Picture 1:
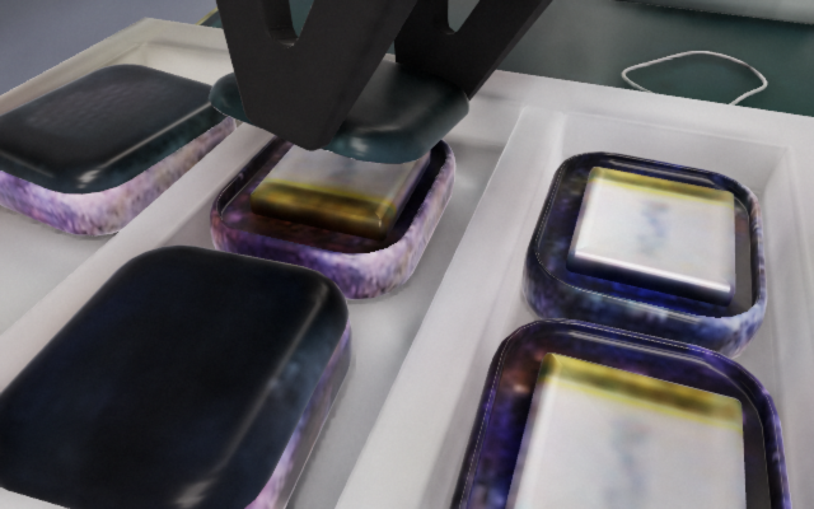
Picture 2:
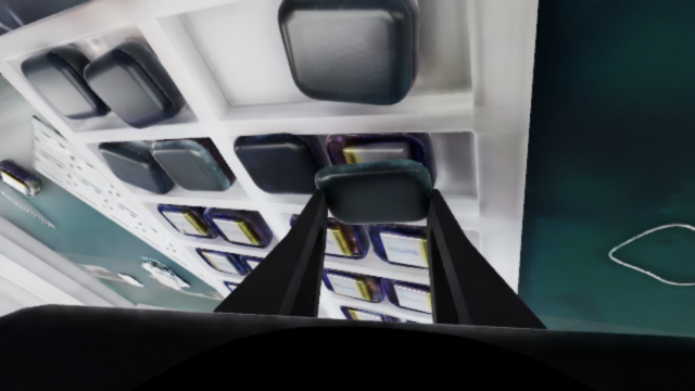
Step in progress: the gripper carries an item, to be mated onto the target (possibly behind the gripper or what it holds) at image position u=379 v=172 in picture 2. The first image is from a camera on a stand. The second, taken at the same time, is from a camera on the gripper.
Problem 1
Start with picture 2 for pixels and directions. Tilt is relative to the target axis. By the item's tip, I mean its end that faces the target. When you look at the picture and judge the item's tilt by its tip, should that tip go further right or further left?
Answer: The tip should go further right.

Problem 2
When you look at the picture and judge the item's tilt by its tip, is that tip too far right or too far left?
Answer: The tip is too far left.

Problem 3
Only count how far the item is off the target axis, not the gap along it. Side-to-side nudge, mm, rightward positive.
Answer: -2.1 mm

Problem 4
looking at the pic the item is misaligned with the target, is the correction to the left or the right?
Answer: to the left

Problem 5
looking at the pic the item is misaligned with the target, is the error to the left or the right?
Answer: to the right

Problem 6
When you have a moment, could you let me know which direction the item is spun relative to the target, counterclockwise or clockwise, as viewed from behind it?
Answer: Clockwise

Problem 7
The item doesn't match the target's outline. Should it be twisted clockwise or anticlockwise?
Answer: anticlockwise

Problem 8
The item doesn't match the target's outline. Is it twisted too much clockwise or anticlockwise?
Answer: clockwise
